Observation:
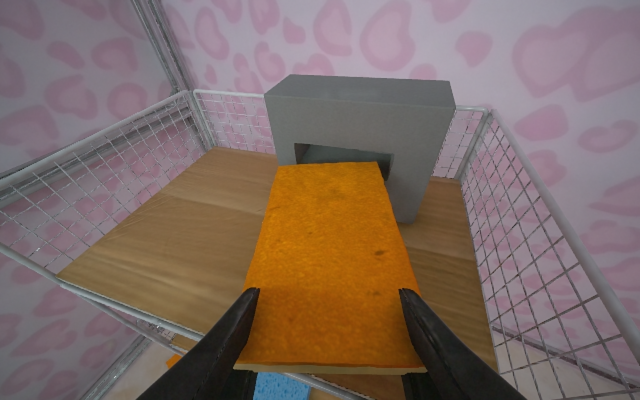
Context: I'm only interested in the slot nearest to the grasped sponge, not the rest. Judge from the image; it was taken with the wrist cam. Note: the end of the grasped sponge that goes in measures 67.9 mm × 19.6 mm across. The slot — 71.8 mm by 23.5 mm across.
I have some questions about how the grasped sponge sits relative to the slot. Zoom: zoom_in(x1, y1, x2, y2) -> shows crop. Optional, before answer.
zoom_in(70, 30, 440, 400)
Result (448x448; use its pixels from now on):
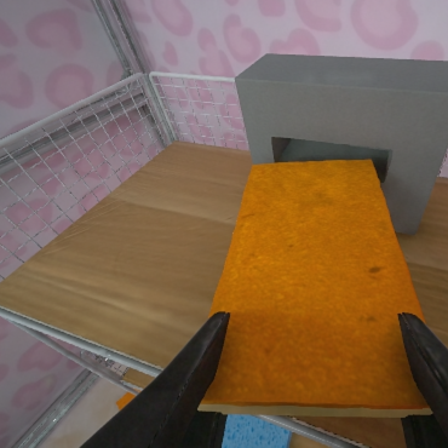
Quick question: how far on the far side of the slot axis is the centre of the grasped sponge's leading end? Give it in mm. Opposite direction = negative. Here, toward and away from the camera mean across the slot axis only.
5
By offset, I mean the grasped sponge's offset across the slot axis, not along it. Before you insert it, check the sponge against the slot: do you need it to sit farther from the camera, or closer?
Closer
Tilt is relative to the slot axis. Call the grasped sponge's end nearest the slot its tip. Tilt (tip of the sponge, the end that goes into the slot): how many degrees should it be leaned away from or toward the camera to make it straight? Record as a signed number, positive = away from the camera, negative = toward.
-9°
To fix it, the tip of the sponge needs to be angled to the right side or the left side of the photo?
It needs to be angled to the right side.
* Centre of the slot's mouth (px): x=328, y=159
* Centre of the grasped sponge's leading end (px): x=311, y=172
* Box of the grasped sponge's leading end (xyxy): [256, 157, 369, 185]
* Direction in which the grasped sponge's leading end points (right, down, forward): [0.02, -0.66, 0.75]
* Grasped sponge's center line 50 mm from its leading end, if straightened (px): x=280, y=237
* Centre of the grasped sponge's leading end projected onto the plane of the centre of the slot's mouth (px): x=316, y=161
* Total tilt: 17°
